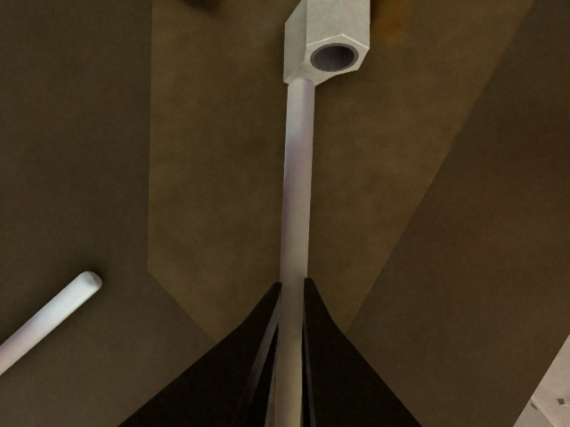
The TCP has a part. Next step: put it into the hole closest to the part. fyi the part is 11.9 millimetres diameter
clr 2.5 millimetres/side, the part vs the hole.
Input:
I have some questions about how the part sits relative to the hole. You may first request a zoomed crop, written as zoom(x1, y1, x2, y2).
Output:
zoom(220, 0, 420, 200)
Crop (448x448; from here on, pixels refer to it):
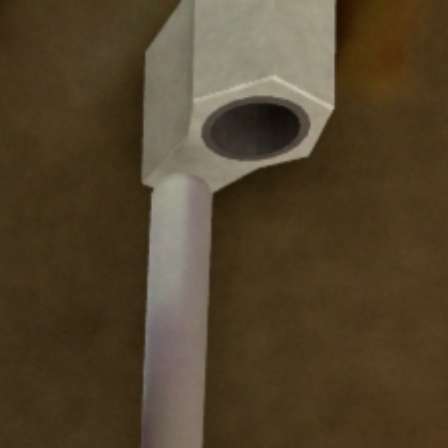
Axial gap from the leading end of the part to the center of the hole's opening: 9.1 mm
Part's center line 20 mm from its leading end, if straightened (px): (179, 286)
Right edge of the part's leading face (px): (211, 186)
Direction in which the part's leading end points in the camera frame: [0.05, -0.99, 0.14]
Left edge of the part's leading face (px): (153, 187)

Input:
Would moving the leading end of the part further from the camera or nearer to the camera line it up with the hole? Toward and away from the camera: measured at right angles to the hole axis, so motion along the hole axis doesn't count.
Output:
Nearer

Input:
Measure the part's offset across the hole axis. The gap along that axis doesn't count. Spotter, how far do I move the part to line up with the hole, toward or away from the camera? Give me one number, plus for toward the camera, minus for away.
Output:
+2.8 mm
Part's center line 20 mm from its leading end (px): (178, 282)
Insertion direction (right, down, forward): [0.03, -1.00, 0.06]
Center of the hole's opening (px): (254, 131)
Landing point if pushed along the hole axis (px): (183, 142)
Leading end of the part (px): (182, 186)
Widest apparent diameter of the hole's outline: 90 px
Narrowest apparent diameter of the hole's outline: 52 px

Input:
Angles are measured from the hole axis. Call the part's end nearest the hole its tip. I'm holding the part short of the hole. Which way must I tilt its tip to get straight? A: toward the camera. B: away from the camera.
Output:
A
